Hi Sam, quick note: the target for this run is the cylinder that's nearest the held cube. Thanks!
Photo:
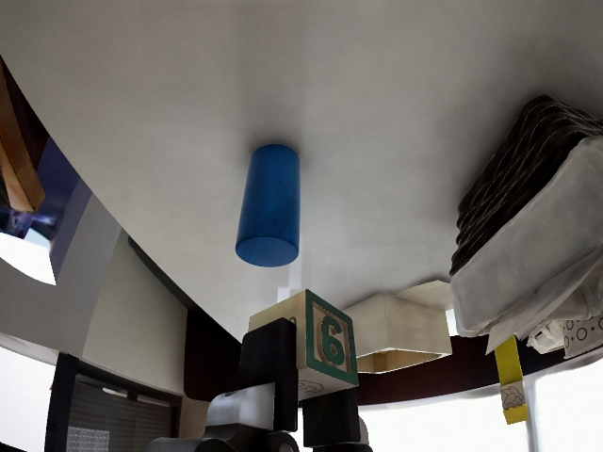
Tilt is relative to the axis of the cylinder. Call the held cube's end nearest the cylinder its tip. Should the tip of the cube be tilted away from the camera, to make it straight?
No
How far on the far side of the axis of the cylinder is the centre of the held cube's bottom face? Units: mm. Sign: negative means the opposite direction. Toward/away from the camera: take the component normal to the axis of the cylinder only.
0.7
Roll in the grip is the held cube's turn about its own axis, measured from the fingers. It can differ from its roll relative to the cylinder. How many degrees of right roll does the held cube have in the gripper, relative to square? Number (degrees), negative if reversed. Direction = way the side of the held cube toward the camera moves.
0
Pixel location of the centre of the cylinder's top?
(266, 253)
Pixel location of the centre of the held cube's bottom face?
(301, 317)
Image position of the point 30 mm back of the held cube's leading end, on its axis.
(301, 386)
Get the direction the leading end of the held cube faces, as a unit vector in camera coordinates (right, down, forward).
[0.00, -0.67, 0.74]
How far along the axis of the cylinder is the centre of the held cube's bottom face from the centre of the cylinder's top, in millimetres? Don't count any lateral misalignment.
29.5 mm
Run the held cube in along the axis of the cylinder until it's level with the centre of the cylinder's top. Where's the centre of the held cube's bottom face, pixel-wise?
(301, 255)
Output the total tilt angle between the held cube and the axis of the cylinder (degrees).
12 degrees
